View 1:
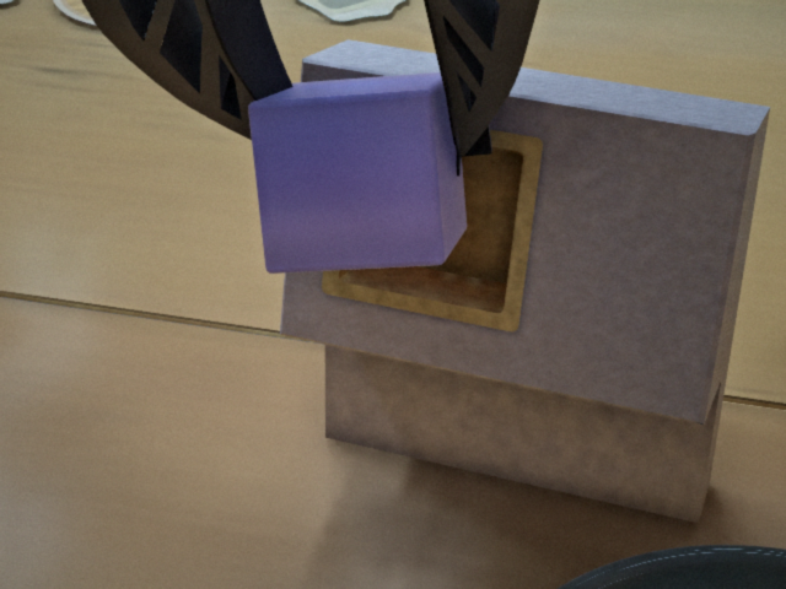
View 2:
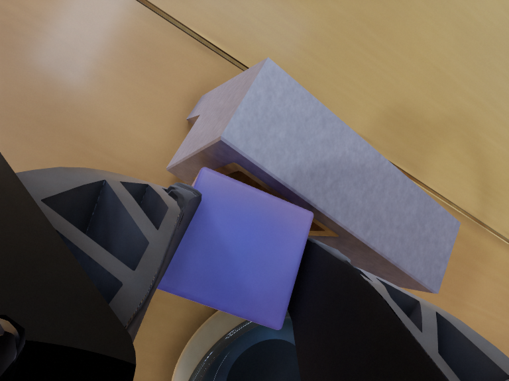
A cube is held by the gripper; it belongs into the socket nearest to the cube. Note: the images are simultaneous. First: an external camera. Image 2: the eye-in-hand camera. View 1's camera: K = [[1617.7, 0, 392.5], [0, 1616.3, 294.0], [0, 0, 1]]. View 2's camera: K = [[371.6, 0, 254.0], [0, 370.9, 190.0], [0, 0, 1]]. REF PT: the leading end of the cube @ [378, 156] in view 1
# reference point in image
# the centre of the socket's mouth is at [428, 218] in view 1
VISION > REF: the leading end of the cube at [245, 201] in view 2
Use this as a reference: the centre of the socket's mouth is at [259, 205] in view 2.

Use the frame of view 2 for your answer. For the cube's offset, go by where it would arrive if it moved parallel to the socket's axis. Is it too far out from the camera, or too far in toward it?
Too far in toward the camera, 13.5 mm.
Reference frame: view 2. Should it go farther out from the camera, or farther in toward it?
Farther out from the camera, 13.5 mm.
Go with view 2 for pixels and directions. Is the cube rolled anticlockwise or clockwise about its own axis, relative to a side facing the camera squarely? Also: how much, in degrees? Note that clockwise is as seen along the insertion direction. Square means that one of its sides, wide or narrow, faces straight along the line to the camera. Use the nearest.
Clockwise, 11°
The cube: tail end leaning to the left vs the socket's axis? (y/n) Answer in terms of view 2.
No
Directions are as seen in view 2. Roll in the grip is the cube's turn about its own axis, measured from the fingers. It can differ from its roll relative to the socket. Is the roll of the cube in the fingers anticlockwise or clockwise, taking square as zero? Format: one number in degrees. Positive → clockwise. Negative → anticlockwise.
1
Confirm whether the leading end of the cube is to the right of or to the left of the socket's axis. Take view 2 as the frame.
Left
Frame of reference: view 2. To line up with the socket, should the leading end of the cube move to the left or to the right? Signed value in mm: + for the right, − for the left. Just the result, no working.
4.3
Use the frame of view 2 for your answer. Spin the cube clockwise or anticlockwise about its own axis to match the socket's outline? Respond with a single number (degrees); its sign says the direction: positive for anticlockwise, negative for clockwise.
-12
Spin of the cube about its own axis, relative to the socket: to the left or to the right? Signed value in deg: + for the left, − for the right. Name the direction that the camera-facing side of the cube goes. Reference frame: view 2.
12
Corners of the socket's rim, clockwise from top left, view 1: [353, 122], [524, 152], [503, 314], [338, 281]
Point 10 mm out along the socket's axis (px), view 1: [411, 232]
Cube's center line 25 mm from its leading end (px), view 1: [350, 180]
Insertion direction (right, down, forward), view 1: [0.31, -0.28, 0.91]
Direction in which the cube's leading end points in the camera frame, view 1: [0.18, -0.24, 0.96]
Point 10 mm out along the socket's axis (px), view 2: [245, 233]
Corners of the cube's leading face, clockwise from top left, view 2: [202, 164], [316, 212], [276, 228], [187, 192]
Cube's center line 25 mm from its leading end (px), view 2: [213, 291]
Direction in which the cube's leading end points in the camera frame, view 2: [0.31, -0.89, 0.32]
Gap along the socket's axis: 4.9 mm
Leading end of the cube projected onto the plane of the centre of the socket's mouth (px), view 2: [253, 186]
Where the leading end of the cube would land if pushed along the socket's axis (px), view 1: [387, 151]
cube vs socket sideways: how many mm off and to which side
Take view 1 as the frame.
7.7 mm, left
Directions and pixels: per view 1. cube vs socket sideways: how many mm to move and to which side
7.7 mm, right
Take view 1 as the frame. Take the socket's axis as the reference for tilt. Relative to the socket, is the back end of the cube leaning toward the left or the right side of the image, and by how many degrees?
Toward the right side, 8 degrees
